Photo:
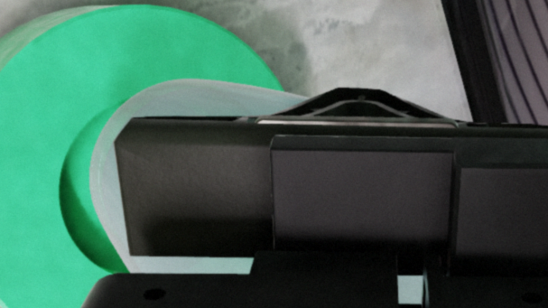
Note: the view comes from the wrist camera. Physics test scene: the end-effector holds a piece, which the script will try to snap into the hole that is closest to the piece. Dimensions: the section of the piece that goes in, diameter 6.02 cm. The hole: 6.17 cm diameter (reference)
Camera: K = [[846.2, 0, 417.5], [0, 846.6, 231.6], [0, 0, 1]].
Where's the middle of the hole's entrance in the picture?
[155, 188]
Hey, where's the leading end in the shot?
[178, 167]
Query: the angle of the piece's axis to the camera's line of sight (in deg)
32°
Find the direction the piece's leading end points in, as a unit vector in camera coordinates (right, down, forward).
[-0.65, -0.35, 0.67]
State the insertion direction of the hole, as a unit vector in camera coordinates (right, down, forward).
[-0.65, -0.19, 0.74]
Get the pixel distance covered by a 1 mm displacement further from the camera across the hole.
2.9
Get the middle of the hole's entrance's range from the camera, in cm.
29.2 cm
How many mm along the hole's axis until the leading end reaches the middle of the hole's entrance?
20 mm
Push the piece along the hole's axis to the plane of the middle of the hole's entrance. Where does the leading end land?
[151, 159]
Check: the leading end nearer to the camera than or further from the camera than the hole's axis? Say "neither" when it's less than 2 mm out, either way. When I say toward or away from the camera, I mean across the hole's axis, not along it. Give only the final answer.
nearer
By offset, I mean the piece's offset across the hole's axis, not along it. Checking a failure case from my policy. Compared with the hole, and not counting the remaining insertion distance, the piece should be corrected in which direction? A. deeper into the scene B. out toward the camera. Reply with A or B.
A
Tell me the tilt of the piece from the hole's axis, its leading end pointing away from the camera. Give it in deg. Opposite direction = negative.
-5
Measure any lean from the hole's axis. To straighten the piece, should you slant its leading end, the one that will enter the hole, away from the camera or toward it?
away
